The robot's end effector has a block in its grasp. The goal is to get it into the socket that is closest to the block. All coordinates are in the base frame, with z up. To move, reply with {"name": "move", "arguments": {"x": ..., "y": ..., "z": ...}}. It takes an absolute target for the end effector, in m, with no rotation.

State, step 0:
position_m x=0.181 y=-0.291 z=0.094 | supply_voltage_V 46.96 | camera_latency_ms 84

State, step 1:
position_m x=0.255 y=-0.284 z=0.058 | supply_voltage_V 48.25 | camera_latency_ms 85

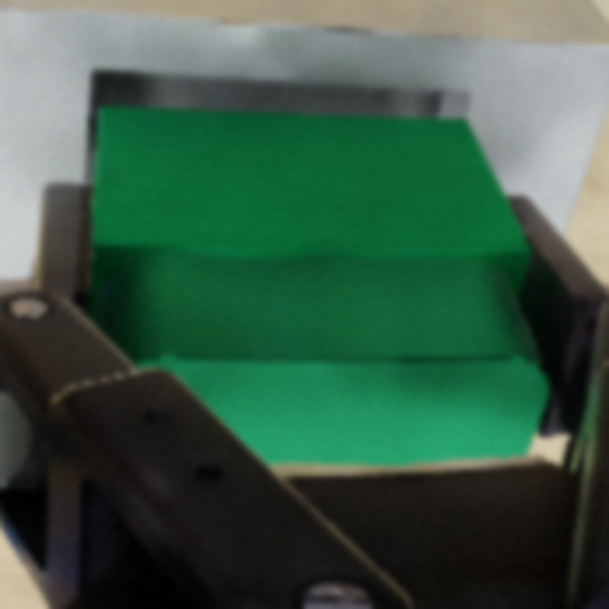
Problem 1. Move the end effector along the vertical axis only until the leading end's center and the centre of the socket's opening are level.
{"name": "move", "arguments": {"x": 0.255, "y": -0.284, "z": 0.052}}

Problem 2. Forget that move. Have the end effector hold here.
{"name": "move", "arguments": {"x": 0.255, "y": -0.284, "z": 0.058}}
